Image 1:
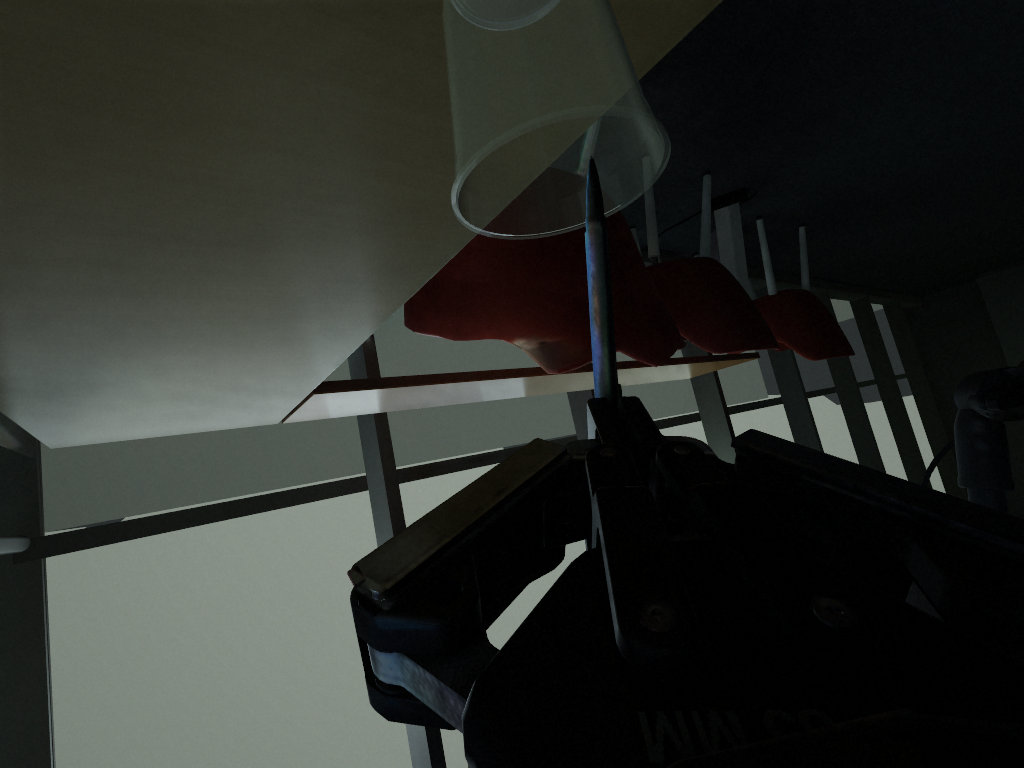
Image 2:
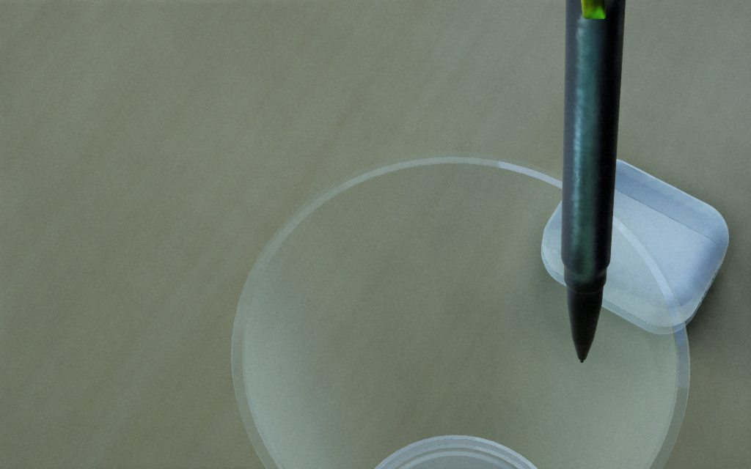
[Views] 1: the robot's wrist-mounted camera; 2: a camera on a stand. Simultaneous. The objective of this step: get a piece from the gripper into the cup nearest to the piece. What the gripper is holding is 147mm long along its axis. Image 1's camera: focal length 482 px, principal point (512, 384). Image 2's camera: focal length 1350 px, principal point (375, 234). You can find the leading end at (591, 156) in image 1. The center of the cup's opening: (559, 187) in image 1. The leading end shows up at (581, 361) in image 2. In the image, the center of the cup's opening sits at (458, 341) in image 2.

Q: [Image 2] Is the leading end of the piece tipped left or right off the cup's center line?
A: Right
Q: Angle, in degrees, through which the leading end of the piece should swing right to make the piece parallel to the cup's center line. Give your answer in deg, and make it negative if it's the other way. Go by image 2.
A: -5.2
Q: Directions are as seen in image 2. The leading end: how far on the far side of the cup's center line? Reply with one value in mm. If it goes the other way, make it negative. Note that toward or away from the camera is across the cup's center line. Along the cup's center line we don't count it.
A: -2.5
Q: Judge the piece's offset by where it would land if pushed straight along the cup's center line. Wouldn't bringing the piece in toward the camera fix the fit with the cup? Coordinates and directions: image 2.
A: No
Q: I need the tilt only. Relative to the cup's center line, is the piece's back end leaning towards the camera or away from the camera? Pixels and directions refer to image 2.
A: Away
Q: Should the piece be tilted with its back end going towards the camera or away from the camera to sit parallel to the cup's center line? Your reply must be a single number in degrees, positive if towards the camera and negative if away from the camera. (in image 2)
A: 8.3
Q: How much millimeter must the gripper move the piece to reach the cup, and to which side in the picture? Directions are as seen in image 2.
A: 24.8 mm to the left
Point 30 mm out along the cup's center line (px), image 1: (574, 251)
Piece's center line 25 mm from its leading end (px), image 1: (595, 217)
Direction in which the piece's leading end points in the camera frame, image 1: [-0.04, -0.99, 0.11]
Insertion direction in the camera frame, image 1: [-0.20, -0.97, 0.15]
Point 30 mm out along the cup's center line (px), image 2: (461, 262)
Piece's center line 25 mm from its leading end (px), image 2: (583, 279)
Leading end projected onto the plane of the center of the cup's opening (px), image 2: (580, 367)
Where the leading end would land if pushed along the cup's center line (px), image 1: (590, 150)
